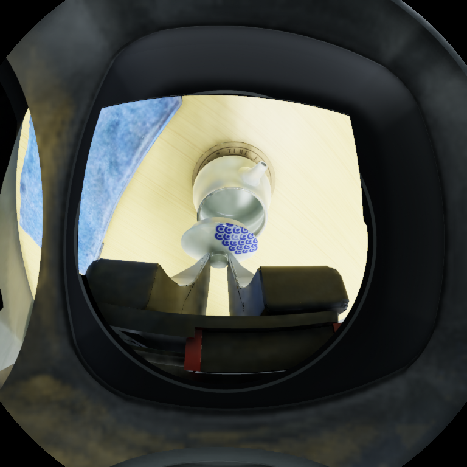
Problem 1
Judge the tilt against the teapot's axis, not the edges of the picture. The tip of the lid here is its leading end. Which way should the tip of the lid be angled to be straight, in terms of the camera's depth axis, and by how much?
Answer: Away from the camera, 18.4°

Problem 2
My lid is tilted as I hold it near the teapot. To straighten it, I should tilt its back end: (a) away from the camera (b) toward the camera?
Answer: b

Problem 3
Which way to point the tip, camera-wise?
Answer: Away from the camera.

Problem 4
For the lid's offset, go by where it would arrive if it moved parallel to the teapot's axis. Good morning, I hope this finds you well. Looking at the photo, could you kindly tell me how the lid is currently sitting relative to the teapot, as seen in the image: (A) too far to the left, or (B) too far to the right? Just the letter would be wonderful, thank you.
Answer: A

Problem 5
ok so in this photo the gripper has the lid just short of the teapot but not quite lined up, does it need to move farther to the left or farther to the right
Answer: farther to the right

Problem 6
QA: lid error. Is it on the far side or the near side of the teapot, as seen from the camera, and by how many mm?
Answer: Far side, 8.5 mm

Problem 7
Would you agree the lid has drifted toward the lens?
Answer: No
